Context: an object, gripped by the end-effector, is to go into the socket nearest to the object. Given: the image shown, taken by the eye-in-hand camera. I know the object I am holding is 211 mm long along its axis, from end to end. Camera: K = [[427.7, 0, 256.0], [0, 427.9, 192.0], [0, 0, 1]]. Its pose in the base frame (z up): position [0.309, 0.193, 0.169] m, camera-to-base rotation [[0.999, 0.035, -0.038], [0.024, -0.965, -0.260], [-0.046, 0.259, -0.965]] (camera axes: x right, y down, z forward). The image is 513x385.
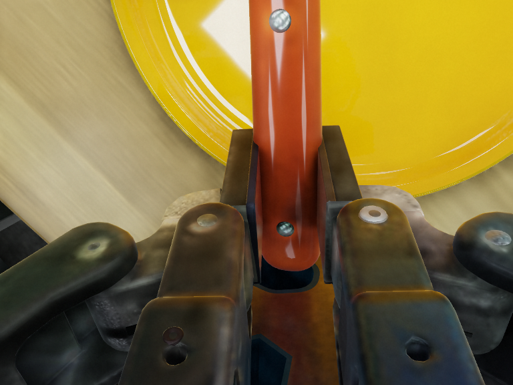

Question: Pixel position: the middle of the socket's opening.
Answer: (279, 270)

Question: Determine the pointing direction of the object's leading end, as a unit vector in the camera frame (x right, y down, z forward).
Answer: [0.06, 0.88, 0.47]

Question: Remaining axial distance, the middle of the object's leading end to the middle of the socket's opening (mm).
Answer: 1.7 mm

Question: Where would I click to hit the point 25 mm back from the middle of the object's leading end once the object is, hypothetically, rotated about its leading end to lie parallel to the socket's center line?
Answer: (295, 189)

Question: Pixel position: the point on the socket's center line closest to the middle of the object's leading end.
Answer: (279, 265)

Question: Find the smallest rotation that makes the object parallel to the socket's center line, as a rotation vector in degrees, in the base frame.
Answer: [1, 1, -4]

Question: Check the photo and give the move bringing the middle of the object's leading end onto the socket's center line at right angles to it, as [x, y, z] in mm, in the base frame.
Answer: [-3.4, 0.0, 0.0]

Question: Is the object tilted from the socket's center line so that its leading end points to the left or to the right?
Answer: right

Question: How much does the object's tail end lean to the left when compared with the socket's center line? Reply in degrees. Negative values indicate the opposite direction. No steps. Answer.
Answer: 4

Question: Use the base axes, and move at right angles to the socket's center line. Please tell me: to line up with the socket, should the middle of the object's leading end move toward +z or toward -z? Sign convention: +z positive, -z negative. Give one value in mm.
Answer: 0.0

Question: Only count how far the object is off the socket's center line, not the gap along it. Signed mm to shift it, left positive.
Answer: 3.4 mm

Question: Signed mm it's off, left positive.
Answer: -3.4 mm
